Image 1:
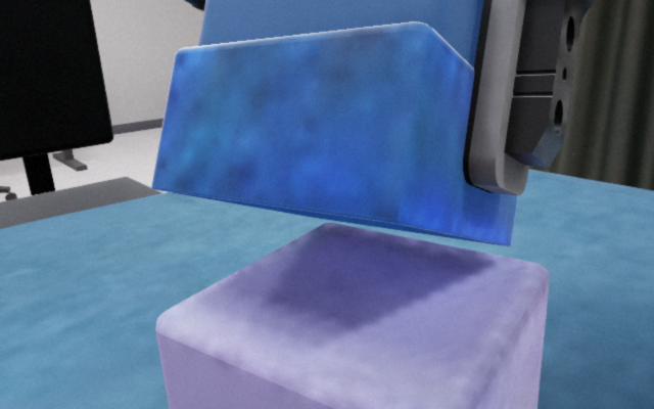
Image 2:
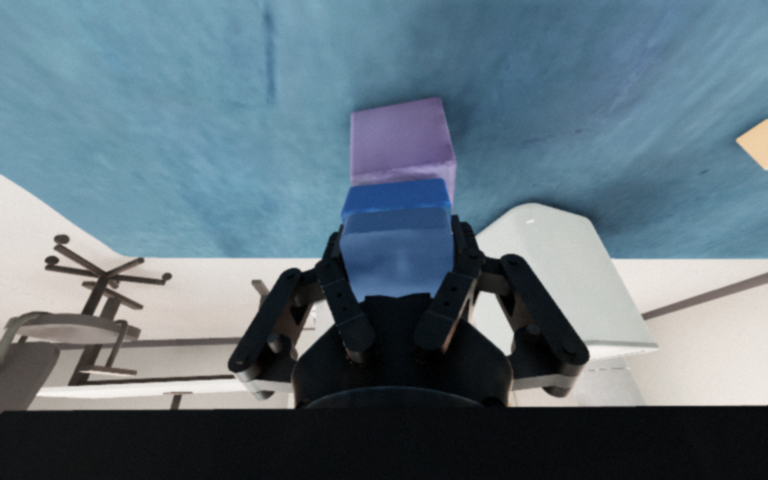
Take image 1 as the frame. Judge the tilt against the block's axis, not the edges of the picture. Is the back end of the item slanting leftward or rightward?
It slants rightward.
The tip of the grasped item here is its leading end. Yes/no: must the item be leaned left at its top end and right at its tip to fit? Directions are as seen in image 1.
yes
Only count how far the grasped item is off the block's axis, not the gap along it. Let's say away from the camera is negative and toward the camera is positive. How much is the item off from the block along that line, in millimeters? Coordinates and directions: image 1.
-4 mm
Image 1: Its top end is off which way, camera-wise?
Away from the camera.
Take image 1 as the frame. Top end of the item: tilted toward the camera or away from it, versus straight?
Away
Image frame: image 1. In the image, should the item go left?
No
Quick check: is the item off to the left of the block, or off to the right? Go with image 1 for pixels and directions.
It's off to the left.
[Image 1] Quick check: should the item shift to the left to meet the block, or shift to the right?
It should shift to the right.
